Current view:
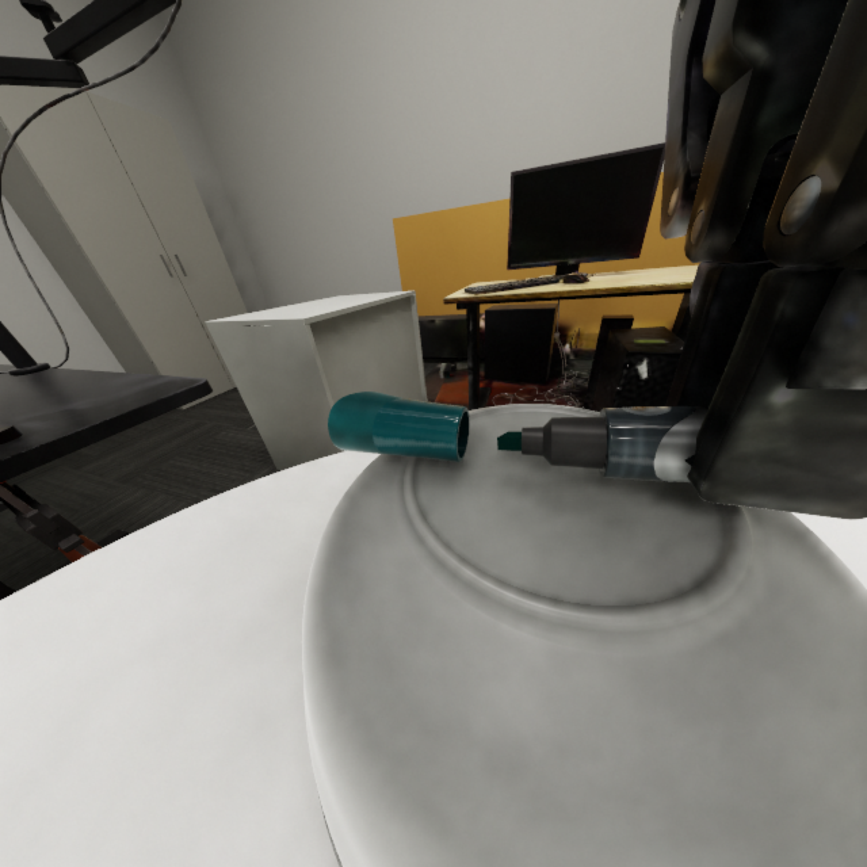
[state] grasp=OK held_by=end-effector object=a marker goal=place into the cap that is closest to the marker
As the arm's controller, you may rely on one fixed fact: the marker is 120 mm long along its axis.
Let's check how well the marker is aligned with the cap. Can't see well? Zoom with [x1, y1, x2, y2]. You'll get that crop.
[430, 290, 680, 540]
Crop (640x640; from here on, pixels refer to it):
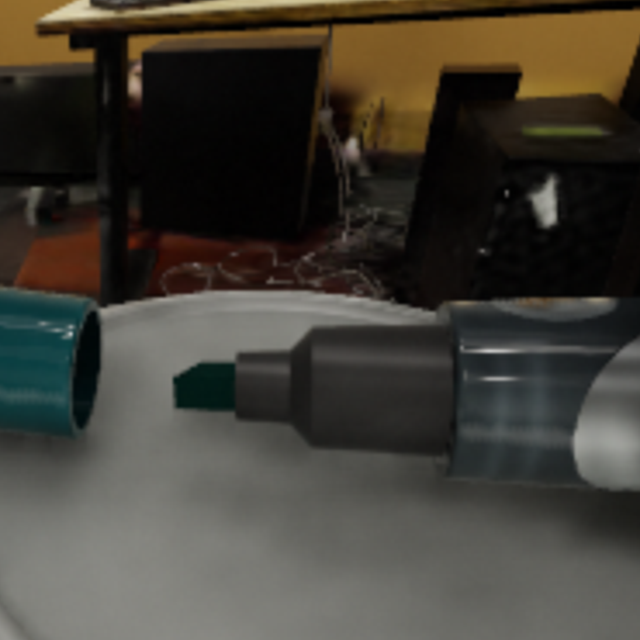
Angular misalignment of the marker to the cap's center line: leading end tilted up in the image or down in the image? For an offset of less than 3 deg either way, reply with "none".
down
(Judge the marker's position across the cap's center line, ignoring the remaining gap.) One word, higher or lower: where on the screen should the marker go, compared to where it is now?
higher
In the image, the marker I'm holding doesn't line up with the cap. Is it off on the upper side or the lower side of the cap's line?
lower
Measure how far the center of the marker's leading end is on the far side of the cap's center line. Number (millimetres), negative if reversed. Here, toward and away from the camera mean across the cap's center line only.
-3.0
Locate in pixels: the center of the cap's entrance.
[87, 369]
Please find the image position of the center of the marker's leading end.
[176, 387]
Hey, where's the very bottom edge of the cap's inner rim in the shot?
[80, 429]
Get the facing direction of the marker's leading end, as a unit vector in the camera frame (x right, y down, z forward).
[-0.92, -0.01, 0.39]
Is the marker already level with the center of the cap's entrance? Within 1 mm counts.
no
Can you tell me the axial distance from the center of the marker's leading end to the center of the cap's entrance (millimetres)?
10.3 mm
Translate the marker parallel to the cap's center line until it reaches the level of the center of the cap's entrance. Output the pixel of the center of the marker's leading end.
[80, 376]
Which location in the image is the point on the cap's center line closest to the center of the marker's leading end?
[179, 380]
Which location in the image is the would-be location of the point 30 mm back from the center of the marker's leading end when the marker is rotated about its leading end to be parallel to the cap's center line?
[507, 427]
